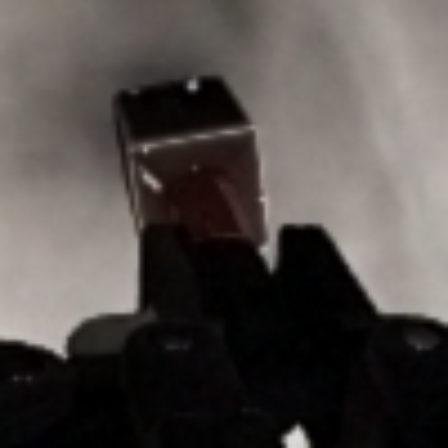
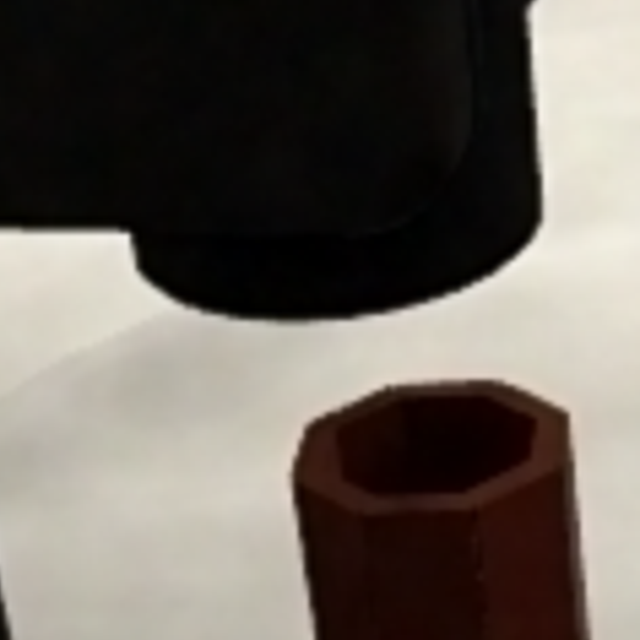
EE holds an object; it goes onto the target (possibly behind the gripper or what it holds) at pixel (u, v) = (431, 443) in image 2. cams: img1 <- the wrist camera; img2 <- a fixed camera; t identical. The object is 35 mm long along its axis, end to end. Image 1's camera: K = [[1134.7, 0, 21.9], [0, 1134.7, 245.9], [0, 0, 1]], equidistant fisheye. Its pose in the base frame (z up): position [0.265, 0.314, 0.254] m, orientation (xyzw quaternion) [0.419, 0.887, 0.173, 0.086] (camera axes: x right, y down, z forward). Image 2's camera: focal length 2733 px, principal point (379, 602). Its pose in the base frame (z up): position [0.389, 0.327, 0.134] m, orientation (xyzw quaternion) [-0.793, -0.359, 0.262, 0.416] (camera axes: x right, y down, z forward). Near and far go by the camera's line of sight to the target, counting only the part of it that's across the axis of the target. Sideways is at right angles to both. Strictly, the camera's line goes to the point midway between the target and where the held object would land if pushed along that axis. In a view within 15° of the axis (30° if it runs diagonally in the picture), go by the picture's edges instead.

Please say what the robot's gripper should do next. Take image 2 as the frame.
Move the object 2.8 mm right and 2.8 mm away from the camera. Then slide it straight on.
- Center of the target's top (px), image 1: (228, 266)
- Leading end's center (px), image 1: (219, 284)
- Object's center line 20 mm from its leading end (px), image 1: (239, 342)
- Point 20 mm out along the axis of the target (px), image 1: (249, 317)
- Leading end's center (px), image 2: (338, 233)
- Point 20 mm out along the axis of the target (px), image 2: (378, 6)
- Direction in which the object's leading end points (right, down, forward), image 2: [0.10, 0.85, 0.52]
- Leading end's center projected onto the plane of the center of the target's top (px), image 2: (372, 481)
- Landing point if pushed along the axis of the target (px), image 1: (209, 256)

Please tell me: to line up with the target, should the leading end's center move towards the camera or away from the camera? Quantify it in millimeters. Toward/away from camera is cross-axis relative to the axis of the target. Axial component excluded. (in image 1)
3.1 mm away

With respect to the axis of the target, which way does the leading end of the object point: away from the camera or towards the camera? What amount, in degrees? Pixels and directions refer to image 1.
1° towards
